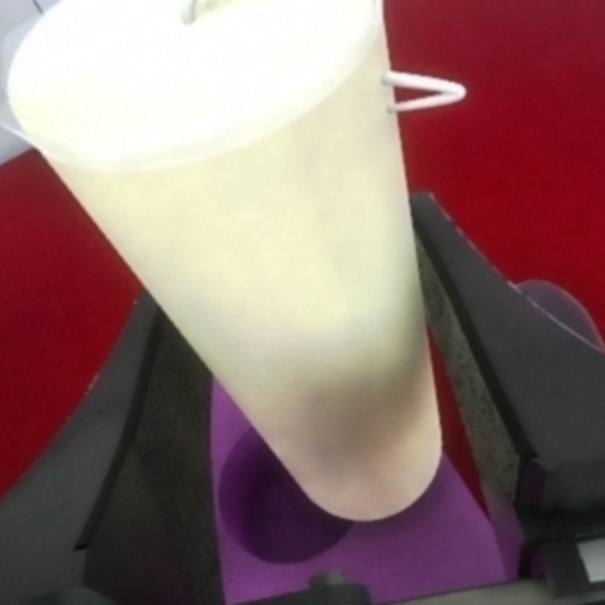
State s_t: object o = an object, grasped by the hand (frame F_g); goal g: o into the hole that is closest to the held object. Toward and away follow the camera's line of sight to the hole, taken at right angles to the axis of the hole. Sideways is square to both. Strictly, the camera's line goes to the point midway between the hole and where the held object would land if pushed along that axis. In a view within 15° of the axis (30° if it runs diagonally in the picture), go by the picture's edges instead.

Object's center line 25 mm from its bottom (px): (351, 410)
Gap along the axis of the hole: 4.5 mm
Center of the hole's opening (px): (291, 479)
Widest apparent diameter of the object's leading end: 151 px
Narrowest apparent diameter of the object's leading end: 146 px
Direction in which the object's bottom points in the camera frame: [0.21, 0.61, 0.77]
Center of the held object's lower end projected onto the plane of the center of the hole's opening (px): (367, 447)
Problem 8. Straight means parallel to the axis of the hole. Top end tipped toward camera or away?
toward
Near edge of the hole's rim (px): (325, 551)
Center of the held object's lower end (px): (364, 441)
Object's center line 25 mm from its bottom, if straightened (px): (350, 406)
